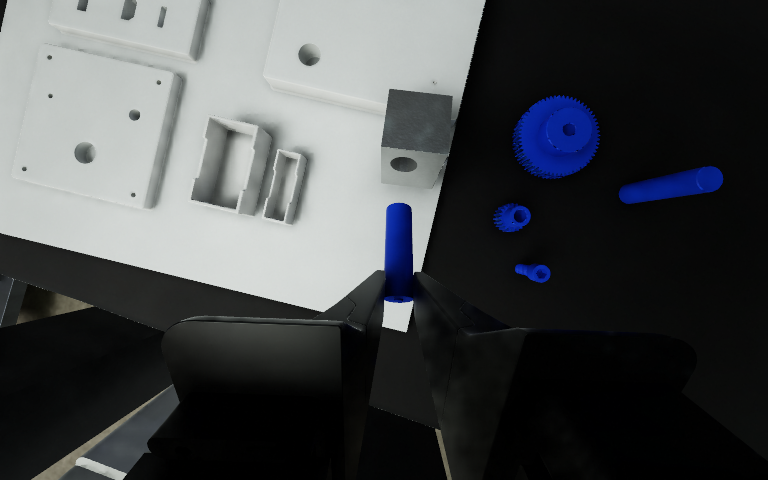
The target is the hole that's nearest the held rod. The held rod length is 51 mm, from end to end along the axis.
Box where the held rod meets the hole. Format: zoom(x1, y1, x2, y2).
zoom(280, 90, 510, 320)
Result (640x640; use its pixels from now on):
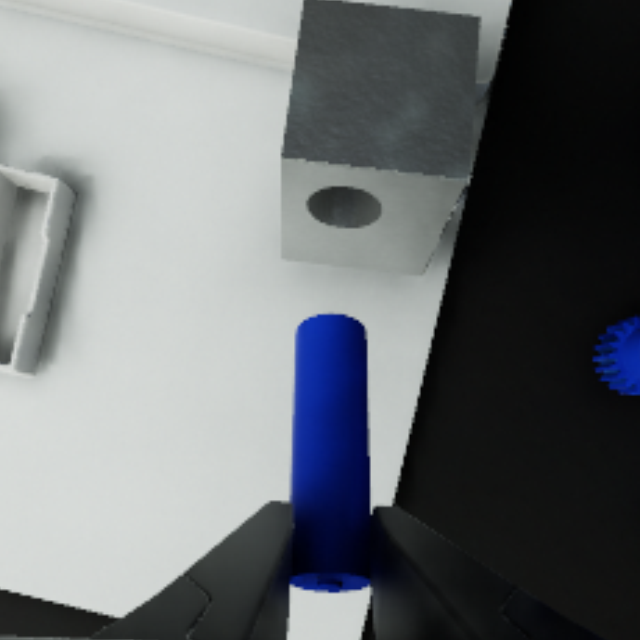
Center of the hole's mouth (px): (344, 208)
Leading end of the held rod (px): (330, 331)
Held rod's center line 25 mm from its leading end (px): (330, 446)
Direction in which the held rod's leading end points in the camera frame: [0.03, -0.89, 0.45]
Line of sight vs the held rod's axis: 56.1°
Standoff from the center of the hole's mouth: 33 mm
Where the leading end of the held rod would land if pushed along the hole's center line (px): (348, 183)
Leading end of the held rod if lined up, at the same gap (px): (327, 348)

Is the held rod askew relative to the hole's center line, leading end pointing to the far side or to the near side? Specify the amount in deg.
13.4° to the far side

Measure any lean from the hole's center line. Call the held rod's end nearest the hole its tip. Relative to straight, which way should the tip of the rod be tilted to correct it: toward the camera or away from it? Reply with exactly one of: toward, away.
toward

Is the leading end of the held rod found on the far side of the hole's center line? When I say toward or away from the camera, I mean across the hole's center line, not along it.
No

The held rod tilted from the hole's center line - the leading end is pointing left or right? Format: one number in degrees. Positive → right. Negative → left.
-5.3
